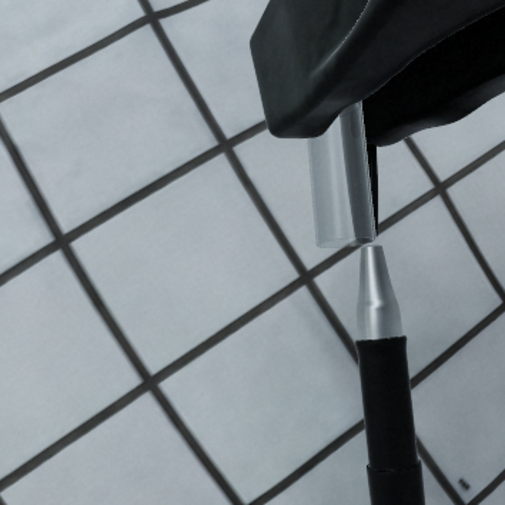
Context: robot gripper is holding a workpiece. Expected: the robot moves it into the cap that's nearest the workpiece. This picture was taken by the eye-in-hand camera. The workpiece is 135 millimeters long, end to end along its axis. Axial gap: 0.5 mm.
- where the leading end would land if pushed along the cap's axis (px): (370, 242)
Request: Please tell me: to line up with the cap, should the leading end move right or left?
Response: left
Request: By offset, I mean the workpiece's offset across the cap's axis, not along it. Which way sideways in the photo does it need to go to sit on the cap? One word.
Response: left
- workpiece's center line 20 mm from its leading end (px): (383, 366)
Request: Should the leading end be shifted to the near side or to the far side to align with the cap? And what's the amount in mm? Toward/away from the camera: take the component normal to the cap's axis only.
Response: 2.3 mm to the near side
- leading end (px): (371, 245)
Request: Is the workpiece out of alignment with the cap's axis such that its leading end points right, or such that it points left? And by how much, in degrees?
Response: 0°
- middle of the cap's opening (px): (346, 243)
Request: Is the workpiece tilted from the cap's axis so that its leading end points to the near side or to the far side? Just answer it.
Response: near side
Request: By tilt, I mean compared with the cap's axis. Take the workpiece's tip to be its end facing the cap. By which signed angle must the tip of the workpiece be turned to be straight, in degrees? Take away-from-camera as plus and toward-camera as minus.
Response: +4°
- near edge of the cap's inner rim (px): (345, 238)
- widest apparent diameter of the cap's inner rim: 56 px
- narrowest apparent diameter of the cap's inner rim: 8 px
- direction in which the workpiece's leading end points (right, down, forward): [-0.10, -0.99, 0.06]
